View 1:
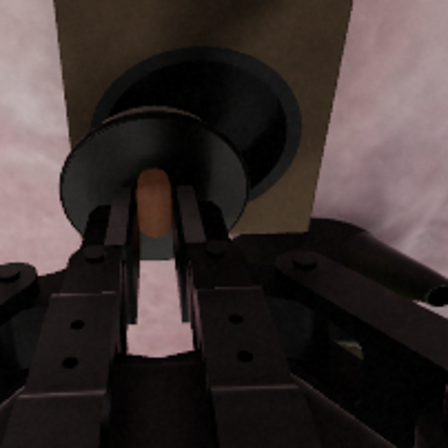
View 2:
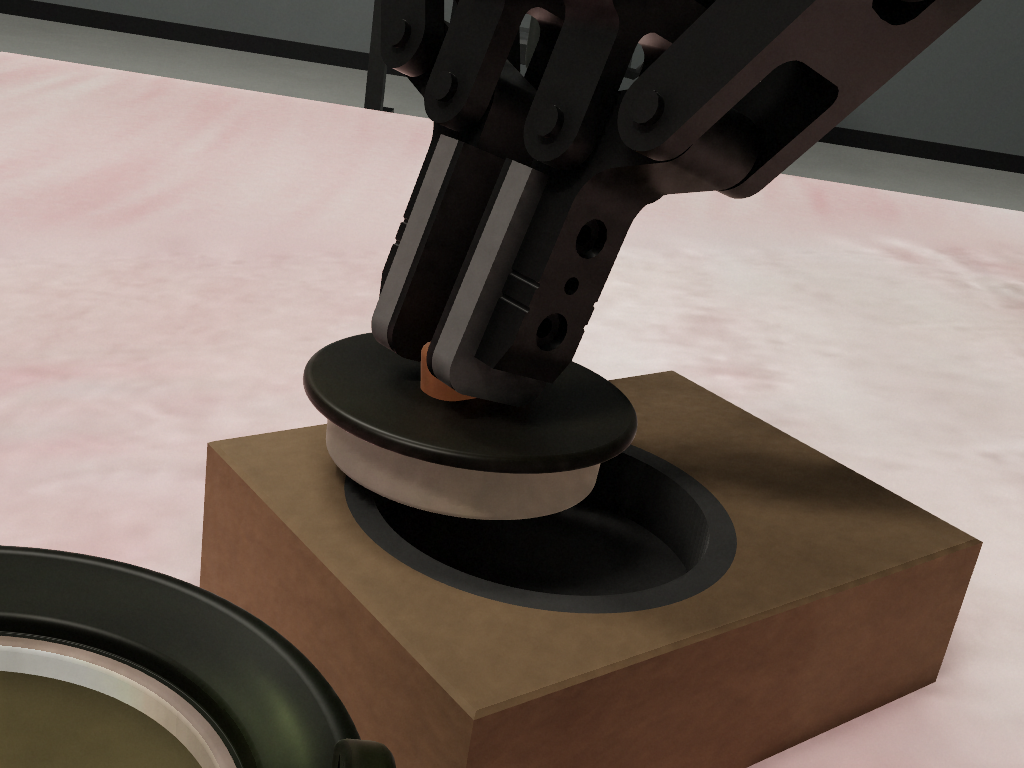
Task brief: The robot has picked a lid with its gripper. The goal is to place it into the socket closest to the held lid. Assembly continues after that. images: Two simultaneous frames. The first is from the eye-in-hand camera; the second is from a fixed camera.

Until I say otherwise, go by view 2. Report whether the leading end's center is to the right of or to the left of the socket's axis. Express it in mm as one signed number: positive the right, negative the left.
-15.3
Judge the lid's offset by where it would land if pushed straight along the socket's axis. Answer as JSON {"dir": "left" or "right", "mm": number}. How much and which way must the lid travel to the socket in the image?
{"dir": "right", "mm": 15.3}
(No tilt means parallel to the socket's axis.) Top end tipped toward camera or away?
away
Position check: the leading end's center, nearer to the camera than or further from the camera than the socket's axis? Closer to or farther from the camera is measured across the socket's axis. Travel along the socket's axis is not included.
further
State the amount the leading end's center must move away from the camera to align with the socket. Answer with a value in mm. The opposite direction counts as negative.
-5.5
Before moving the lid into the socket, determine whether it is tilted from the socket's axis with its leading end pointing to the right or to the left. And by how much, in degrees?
1 degree left
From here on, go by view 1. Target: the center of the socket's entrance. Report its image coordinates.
(195, 140)
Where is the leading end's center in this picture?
(153, 167)
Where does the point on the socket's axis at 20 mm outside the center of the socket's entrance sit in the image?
(202, 180)
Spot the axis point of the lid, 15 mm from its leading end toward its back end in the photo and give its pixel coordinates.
(154, 198)
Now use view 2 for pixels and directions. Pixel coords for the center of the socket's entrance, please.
(541, 501)
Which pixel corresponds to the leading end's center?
(461, 456)
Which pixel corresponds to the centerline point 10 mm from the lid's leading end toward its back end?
(470, 405)
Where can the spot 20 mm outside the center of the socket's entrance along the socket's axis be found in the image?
(559, 398)
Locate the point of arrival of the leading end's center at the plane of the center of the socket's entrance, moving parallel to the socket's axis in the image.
(459, 473)
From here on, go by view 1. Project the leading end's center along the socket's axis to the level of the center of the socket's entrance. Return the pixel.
(152, 161)
